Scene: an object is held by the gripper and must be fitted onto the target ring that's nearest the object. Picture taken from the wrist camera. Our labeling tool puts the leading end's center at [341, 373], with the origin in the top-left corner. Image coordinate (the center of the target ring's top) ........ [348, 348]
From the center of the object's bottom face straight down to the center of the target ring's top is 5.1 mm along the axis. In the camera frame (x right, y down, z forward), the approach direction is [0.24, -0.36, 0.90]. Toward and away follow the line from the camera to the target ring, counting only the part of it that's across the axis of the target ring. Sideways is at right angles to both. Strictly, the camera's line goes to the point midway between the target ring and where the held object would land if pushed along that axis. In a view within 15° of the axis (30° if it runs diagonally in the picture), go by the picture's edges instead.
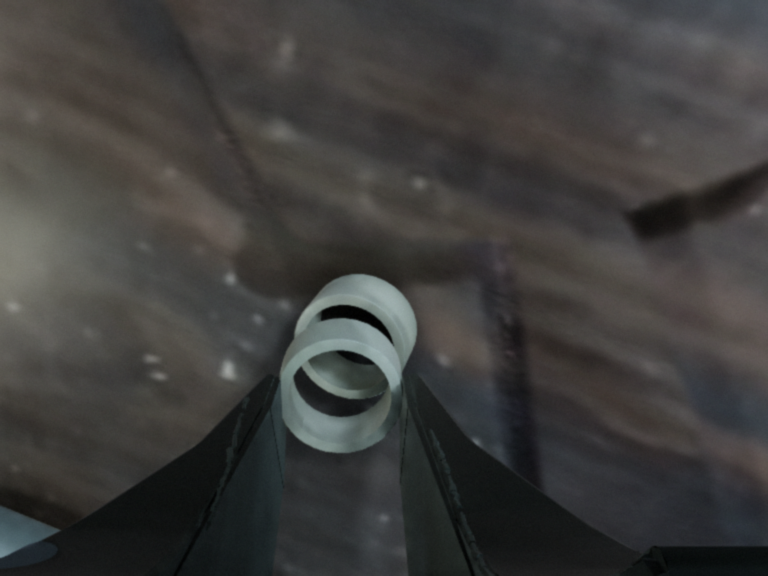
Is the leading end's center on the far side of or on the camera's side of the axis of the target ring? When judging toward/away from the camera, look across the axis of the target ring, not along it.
Far side
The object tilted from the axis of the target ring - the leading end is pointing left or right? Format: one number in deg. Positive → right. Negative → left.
-11
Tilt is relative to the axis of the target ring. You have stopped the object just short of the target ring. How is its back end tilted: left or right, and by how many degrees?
Right, 11°
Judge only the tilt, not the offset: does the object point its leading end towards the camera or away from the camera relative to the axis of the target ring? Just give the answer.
Away
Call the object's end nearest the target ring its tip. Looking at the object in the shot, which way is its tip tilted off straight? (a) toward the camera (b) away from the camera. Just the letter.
b
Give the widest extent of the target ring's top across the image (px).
116 px
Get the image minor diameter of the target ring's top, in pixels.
101 px
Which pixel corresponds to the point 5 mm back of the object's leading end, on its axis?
[340, 385]
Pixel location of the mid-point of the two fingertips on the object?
[339, 367]
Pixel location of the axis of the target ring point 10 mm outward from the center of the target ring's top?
[332, 373]
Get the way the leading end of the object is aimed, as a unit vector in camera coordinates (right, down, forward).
[-0.02, -0.32, 0.95]
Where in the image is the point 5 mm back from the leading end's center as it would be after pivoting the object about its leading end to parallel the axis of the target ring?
[333, 386]
